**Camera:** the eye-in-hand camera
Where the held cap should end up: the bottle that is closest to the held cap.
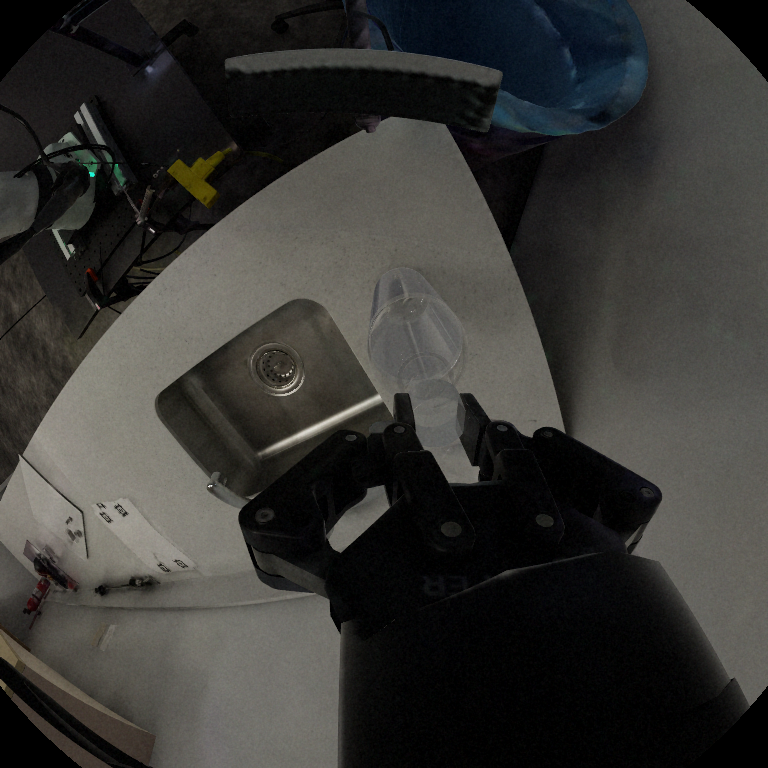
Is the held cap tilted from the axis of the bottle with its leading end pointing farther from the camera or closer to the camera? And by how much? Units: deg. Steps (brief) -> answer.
If it were straight, the held cap would be seen about 30° from end-on
It's seen about 34° from end-on
Its rear end leans 34 - 30 = 4° farther from the camera, so its leading end points closer to the camera
Answer: 4° closer
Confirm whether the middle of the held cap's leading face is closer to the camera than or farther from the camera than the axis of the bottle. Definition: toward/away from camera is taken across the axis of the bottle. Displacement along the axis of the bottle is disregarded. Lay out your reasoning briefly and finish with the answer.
Leading end at [432, 404], bottle at [426, 380]
Gap along the axis ≈ 21.9 mm
Pushed straight on, it lands at [427, 385]
Its miss has a component of 5.4 px farther from the camera
Scale that way ≈ 1.56 px/mm
Offset = 5.4 / 1.56 = 3.5 mm
Answer: Farther
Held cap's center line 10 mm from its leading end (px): [435, 415]
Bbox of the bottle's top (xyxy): [397, 353, 454, 405]
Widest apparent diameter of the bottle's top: 58 px
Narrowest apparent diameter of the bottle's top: 52 px
